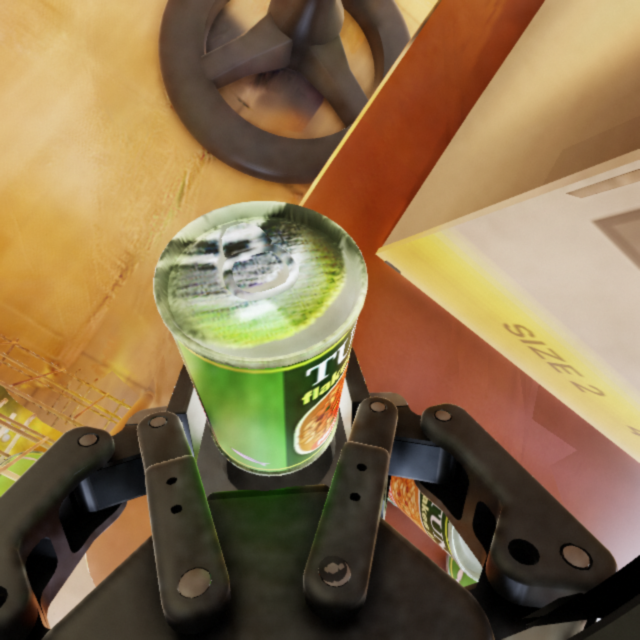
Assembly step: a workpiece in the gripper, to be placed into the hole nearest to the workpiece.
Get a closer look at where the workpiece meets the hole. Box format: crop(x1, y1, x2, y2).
crop(120, 210, 500, 590)
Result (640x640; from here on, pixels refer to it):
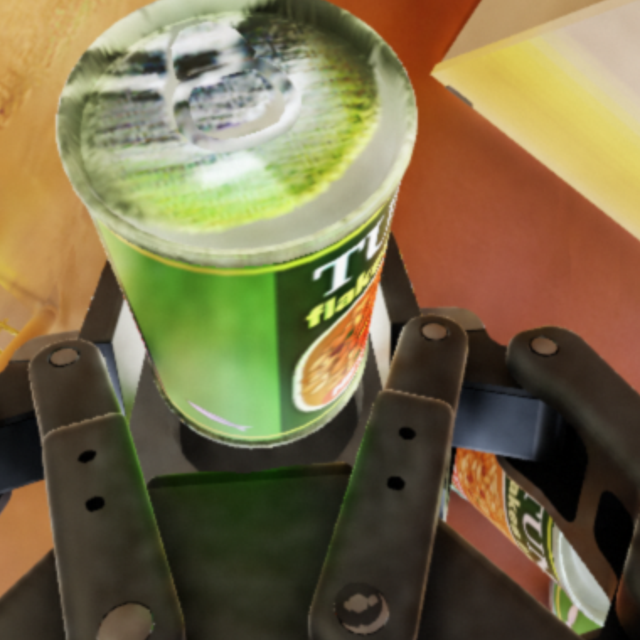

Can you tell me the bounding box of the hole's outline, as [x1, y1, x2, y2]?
[166, 300, 362, 492]

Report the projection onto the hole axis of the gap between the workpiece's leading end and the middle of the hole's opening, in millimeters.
29.0 mm

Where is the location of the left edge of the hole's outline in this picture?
(165, 406)

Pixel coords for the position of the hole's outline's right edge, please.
(361, 372)

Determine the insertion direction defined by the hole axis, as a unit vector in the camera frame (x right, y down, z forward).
[-0.03, 0.57, 0.82]

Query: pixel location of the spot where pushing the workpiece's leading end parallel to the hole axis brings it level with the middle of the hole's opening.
(265, 379)

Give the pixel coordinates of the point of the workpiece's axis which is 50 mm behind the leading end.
(251, 233)

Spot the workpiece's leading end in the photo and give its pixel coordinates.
(259, 338)

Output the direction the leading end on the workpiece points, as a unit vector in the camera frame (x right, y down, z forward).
[-0.05, 0.57, 0.82]

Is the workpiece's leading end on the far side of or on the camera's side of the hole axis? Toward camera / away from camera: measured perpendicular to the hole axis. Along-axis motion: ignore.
far side

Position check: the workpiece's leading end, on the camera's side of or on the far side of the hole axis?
far side
